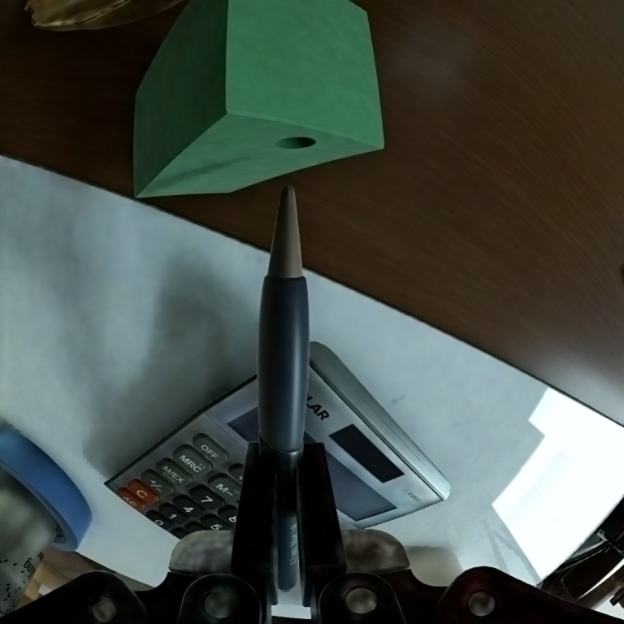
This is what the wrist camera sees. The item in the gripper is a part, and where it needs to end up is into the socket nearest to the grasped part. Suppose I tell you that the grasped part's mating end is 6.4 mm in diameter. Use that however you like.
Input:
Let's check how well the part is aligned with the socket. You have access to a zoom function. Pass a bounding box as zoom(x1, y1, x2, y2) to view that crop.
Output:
zoom(150, 130, 410, 390)
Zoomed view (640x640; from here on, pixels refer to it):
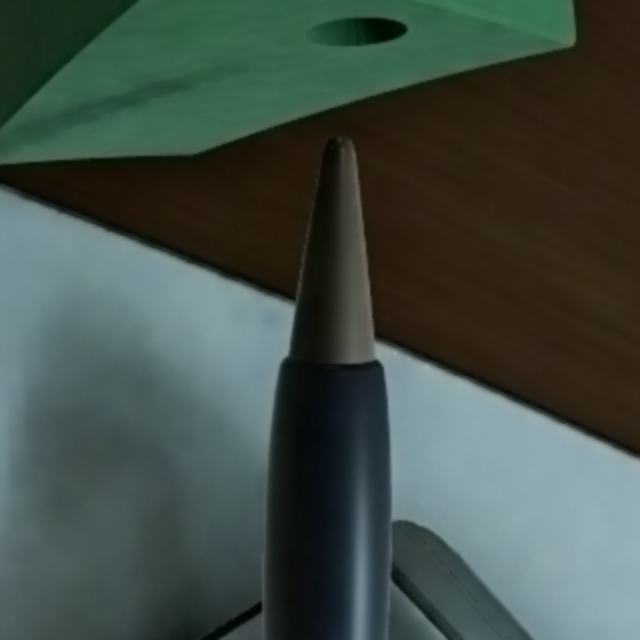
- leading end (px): (339, 136)
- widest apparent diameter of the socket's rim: 103 px
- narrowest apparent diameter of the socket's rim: 28 px

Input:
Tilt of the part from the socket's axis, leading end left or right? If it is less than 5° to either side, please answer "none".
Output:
right

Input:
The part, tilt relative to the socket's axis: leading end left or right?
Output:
right
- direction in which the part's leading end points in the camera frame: [0.06, -0.96, -0.26]
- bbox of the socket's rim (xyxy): [304, 17, 407, 46]
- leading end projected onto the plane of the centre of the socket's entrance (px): (334, 43)

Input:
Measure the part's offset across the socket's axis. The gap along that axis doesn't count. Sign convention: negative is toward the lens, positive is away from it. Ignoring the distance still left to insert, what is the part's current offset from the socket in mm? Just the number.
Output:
2.5
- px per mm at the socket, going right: 14.2
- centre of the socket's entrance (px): (356, 32)
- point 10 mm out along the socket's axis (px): (364, 167)
